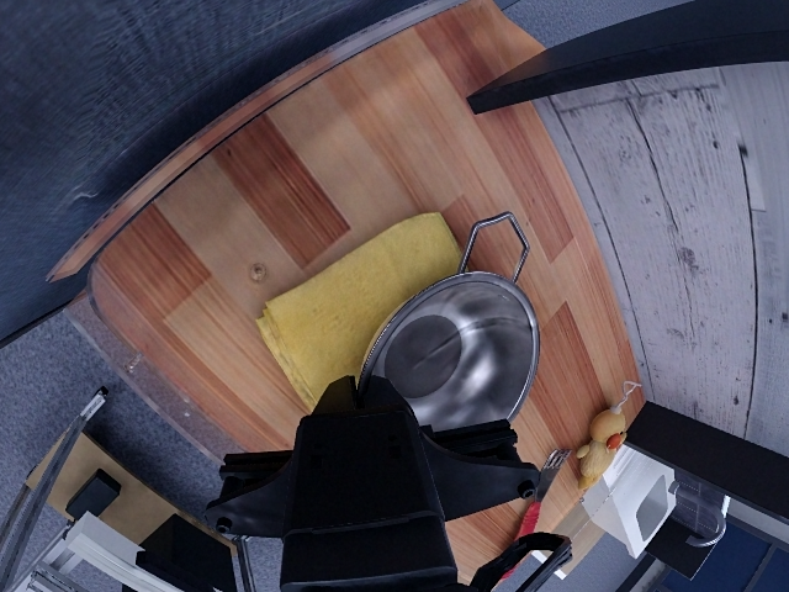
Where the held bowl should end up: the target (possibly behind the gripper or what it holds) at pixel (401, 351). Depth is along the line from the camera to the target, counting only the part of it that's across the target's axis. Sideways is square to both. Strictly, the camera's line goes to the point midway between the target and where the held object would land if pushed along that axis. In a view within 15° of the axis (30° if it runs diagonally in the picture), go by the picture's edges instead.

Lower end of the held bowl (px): (424, 357)
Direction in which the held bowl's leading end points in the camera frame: [-0.46, -0.27, 0.84]
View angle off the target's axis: 32 deg
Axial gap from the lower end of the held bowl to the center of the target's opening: 5.5 mm
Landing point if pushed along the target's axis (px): (418, 354)
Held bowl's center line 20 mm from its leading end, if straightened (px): (445, 371)
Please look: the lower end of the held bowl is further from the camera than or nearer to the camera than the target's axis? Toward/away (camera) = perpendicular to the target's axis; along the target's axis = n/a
Further
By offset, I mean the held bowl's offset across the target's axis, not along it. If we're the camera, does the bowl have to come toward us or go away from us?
toward us
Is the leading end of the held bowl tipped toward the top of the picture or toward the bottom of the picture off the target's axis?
Up
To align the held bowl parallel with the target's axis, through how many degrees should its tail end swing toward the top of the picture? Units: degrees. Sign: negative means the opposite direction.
4
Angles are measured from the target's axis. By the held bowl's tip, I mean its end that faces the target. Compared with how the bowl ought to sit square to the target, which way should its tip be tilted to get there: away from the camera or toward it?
Away from the camera
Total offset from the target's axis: 10.0 mm
